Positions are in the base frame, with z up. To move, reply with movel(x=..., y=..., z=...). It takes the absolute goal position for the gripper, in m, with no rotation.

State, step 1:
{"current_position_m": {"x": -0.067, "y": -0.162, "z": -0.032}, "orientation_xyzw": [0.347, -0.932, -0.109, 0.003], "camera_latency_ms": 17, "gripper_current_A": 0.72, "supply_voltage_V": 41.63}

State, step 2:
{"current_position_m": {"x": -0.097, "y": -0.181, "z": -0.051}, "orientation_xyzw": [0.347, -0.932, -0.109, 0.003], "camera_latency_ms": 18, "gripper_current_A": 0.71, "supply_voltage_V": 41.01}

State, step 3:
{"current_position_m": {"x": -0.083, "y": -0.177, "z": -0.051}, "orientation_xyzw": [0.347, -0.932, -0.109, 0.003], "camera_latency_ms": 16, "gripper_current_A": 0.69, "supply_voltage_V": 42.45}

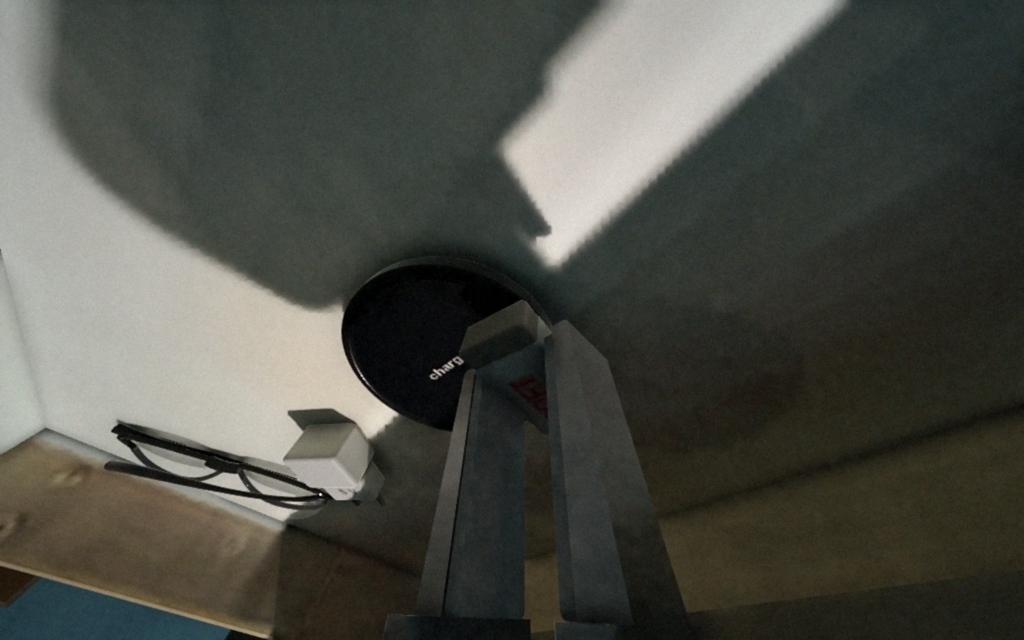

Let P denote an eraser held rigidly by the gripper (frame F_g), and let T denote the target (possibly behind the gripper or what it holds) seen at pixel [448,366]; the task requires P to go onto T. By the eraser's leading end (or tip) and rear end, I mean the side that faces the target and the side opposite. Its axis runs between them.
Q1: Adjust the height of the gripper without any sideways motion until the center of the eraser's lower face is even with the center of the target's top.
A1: movel(x=-0.083, y=-0.177, z=-0.071)
